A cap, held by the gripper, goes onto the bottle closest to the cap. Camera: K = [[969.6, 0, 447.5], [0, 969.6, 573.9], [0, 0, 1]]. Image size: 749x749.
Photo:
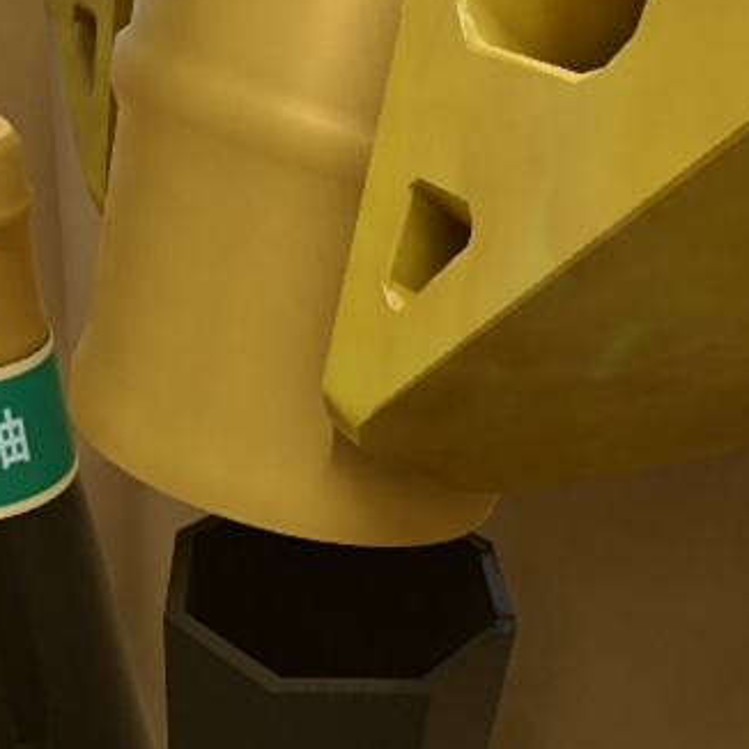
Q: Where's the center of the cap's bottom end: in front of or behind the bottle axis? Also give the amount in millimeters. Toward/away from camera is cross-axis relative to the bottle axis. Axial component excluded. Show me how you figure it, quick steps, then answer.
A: Bottom at (293, 439), bottle at (344, 575)
Gap along the axis ≈ 7.7 mm
Pushed straight on, it lands at (289, 519)
Its miss has a component of 51.9 px away from the viewer
Scale that way ≈ 7.11 px/mm
Offset = 51.9 / 7.11 = 7.3 mm
Answer: 7.3 mm behind
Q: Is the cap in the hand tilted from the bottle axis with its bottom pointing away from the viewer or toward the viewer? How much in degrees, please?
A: 8 deg toward
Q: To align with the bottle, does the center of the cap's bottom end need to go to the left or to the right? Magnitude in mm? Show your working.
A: Bottom at (293, 439), bottle at (344, 575)
Gap along the axis ≈ 7.7 mm
Pushed straight on, it lands at (289, 519)
Its miss has a component of 58.4 px to the left
Scale that way ≈ 12.35 px/mm
Offset = 58.4 / 12.35 = 4.7 mm
Answer: 4.7 mm right
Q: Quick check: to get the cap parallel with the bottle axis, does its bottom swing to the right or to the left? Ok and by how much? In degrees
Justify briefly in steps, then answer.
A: Bottom at (293, 439)
20 mm back along its center line: (357, 182)
If it were straight, that would be at (305, 179)
The difference has a component of 52.0 px to the right
At about 14.65 px/mm, that's 52.0 / 14.65 = 3.5 mm
Its upper end leans asin(3.5 / 20) = 10° that way, so its bottom points to the left
Answer: 10 deg right
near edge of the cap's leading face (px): (286, 535)
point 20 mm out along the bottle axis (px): (366, 337)
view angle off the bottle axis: 53 deg
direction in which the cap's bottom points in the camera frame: [-0.30, 0.85, 0.44]
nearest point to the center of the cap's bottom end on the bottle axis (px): (352, 493)
